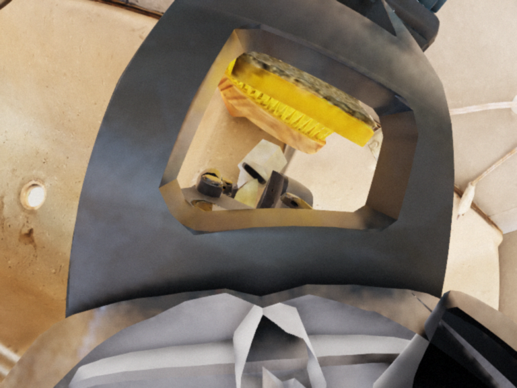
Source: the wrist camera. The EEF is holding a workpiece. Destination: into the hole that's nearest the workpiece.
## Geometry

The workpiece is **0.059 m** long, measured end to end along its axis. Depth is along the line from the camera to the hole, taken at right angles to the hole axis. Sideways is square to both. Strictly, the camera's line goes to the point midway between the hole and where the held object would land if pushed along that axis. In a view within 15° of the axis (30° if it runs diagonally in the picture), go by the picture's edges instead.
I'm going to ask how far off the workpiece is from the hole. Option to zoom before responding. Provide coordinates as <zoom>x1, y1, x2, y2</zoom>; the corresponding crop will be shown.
<zoom>200, 130, 300, 230</zoom>
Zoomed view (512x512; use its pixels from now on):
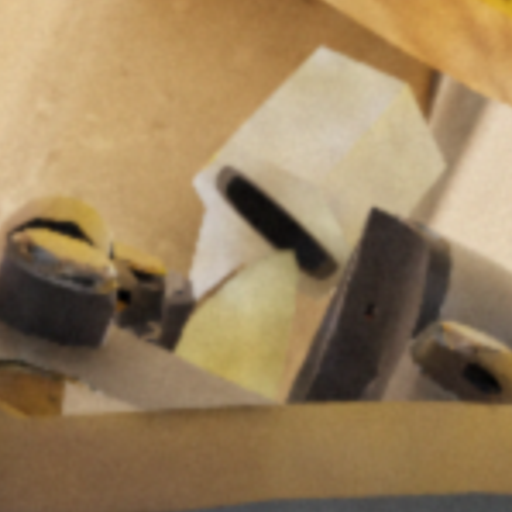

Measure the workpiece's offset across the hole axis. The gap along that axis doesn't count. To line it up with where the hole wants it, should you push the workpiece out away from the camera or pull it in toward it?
Pull in

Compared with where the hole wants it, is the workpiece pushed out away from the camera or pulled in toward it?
Pushed out

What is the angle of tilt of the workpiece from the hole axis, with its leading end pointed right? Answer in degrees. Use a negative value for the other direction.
-11

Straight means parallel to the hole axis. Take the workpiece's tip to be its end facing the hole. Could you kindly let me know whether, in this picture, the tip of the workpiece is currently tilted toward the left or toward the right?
The tip is tilted toward the left.

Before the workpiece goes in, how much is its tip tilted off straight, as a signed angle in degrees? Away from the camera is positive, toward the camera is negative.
-10°

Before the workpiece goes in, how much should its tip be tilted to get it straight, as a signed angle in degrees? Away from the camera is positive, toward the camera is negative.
+10°
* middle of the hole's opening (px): (274, 224)
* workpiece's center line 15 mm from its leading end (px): (239, 338)
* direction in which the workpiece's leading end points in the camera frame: [0.46, -0.83, 0.32]

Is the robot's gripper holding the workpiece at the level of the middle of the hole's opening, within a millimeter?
yes
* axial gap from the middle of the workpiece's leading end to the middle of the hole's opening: 0.4 mm
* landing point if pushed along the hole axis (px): (291, 247)
